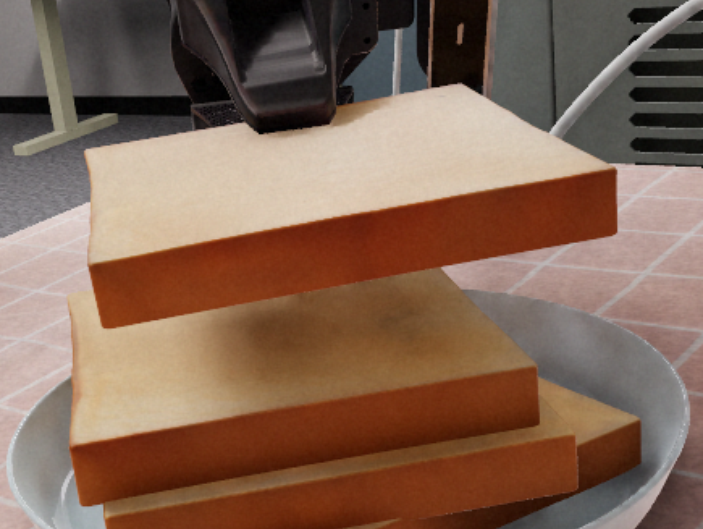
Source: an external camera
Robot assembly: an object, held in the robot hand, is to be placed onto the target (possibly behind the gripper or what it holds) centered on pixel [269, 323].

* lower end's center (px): (315, 215)
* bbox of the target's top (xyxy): [66, 233, 545, 448]
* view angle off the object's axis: 73°
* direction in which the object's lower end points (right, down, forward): [0.16, 0.92, 0.36]
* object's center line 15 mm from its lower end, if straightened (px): (308, 157)
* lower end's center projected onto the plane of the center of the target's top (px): (327, 327)
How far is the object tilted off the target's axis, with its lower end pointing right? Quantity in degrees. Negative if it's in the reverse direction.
1
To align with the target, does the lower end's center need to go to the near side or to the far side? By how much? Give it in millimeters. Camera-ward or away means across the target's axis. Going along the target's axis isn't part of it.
far side, 8 mm
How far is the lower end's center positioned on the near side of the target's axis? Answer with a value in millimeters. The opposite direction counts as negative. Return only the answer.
8
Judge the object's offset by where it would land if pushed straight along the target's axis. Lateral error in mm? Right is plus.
15 mm
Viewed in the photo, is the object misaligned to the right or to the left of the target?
Right
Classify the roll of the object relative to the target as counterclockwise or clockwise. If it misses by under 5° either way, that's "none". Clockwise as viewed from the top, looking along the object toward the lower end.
none
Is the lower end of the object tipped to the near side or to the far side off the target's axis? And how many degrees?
0°
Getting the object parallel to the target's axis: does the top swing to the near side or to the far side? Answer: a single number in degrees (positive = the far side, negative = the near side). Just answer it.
0
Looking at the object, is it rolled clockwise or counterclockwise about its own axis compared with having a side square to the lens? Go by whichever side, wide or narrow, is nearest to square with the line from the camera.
counterclockwise
